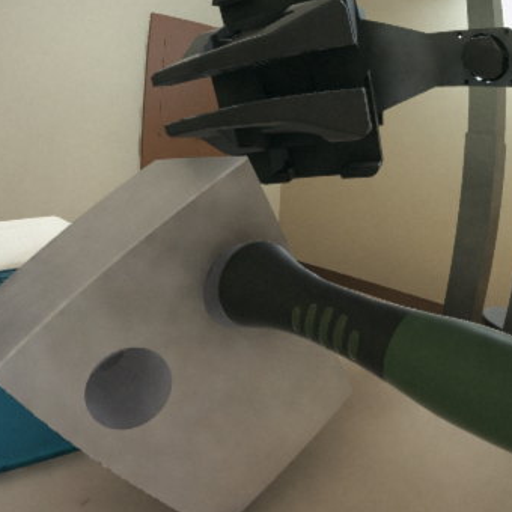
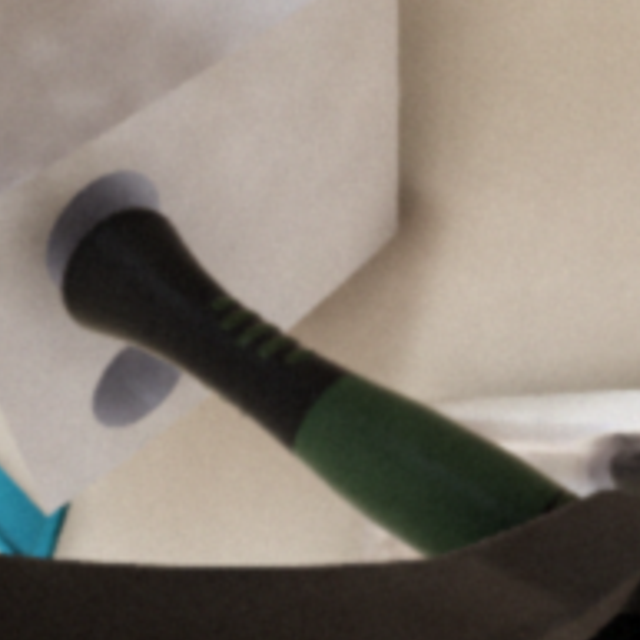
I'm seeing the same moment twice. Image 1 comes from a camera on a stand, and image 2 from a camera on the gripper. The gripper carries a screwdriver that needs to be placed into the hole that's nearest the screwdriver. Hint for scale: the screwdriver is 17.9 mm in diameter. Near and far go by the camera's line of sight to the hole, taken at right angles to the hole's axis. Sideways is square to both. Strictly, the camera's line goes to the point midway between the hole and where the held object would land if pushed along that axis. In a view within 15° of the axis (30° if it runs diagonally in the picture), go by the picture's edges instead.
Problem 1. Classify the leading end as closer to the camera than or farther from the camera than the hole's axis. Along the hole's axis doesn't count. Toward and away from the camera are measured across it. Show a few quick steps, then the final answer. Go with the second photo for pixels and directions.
The second photo: leading end at [108, 260], hole at [105, 235]
The first photo: leading end at [249, 281], hole at [241, 287]
Let g be the gap along the axis, d the offset away from the second photo's camera, and s the offset downward in the second photo
s ≈ 2.4 mm
In the second photo it looks 2.3 mm out along the axis: 0.77 g + 0.64 d - 0.01 s = 2.3
In the first photo it looks -1.7 mm across the axis (down is positive): 1.0 d - 0.03 s = -1.7
Solving: g = 4.4 mm, d = -1.6 mm
Answer: closer
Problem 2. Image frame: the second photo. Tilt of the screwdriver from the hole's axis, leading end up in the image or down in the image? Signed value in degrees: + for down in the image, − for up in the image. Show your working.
Leading end at [108, 260]
50 mm back along its center line: [425, 478]
If it were straight, that would be at [422, 482]
The difference has a component of 4.9 px up in the image
At about 9.95 px/mm, that's 4.9 / 9.95 = 0.5 mm
Its tail end leans asin(0.5 / 50) = 1° that way, so its leading end points down in the image
Answer: 1
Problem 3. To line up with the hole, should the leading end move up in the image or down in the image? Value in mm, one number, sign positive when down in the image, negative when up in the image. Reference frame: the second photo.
-2.4
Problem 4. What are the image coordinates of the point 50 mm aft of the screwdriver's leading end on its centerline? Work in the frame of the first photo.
[485, 382]
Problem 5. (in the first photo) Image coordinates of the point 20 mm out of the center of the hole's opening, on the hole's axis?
[305, 316]
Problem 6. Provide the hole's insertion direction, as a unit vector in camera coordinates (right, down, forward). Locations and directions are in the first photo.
[-0.60, -0.26, 0.75]
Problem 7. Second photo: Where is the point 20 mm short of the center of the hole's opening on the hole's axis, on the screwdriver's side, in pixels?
[208, 310]
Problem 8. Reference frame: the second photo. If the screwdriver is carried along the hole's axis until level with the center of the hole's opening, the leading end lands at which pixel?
[87, 244]
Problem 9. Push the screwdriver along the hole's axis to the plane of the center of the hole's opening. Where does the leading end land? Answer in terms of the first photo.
[236, 276]
